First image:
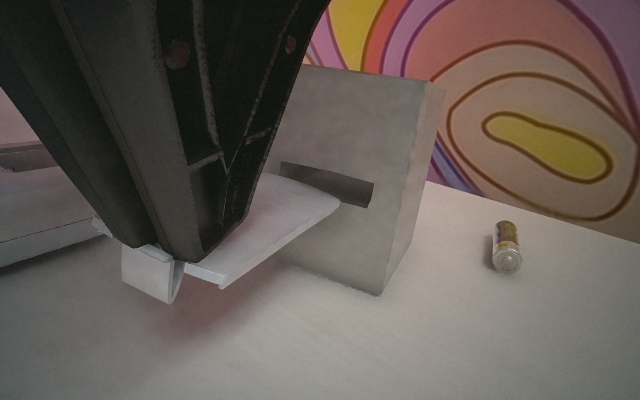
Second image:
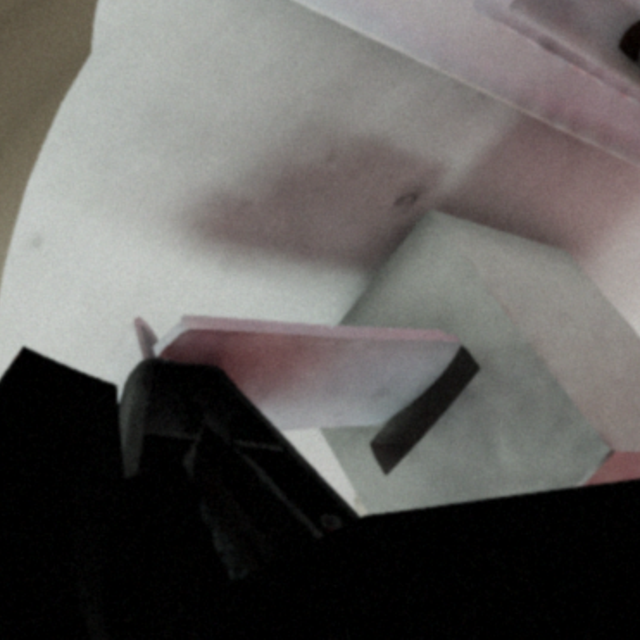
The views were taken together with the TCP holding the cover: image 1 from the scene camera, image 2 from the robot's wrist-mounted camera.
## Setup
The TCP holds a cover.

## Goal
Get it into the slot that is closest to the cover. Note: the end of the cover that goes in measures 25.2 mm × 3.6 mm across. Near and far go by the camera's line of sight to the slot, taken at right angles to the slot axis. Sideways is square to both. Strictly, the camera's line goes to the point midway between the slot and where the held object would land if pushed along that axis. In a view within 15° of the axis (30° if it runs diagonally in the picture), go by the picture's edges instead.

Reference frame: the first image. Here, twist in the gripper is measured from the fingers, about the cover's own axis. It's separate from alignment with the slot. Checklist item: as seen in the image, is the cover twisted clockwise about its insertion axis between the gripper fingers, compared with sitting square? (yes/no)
Yes
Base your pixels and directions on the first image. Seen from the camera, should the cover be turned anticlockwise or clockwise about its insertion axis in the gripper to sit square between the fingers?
Anticlockwise
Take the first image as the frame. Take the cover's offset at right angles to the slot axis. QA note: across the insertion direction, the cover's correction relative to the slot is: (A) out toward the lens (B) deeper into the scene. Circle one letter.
A
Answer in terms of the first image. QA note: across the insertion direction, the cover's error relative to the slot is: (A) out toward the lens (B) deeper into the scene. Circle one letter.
B
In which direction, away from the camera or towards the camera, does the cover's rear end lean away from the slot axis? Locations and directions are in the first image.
towards
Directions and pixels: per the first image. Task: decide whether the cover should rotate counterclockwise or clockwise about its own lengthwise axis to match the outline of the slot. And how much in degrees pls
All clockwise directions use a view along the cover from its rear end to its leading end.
counterclockwise, 6 degrees
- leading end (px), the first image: [304, 187]
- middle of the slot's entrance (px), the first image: [323, 183]
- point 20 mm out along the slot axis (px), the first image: [292, 197]
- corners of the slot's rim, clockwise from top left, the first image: [281, 159], [374, 181], [369, 209], [277, 185]
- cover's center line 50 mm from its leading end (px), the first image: [199, 231]
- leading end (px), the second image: [427, 380]
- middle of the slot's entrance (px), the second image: [422, 409]
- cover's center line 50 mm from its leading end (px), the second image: [203, 378]
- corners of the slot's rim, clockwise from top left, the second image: [459, 338], [482, 370], [386, 478], [367, 445]
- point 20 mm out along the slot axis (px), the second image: [346, 403]
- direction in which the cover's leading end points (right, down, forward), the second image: [0.63, 0.09, 0.77]
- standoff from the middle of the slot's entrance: 2 mm
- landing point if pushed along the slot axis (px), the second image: [433, 381]
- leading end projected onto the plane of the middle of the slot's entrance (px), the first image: [306, 186]
